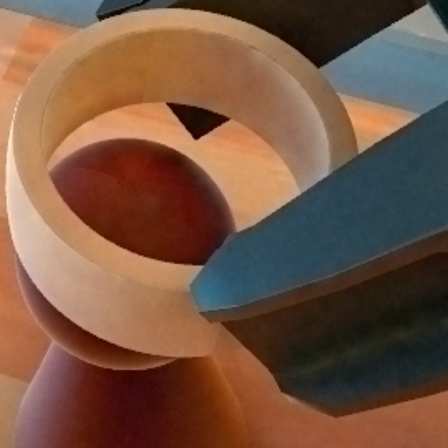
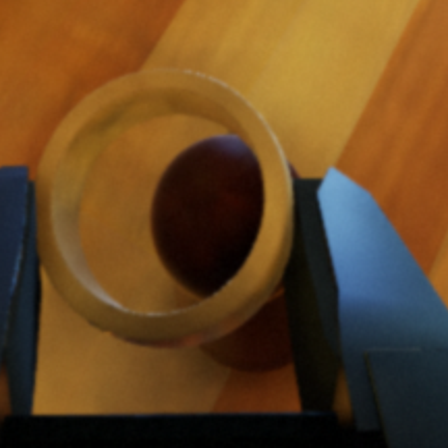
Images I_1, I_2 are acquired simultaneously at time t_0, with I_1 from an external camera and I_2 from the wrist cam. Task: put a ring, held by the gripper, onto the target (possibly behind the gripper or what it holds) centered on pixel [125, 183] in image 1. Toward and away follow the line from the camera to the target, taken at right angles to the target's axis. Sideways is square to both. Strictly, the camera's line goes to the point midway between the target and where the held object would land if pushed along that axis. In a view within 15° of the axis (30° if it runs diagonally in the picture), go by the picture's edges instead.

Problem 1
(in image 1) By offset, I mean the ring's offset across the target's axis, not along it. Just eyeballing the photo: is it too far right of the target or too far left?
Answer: It's too far right.
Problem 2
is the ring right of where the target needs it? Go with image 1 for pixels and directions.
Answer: yes
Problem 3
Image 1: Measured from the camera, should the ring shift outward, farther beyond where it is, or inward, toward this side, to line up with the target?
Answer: Outward
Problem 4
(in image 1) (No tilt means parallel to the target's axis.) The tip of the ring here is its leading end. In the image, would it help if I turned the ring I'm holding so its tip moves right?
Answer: Yes
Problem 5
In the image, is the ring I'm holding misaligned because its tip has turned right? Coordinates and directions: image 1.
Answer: No
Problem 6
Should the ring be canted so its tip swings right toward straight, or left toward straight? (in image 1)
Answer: Right
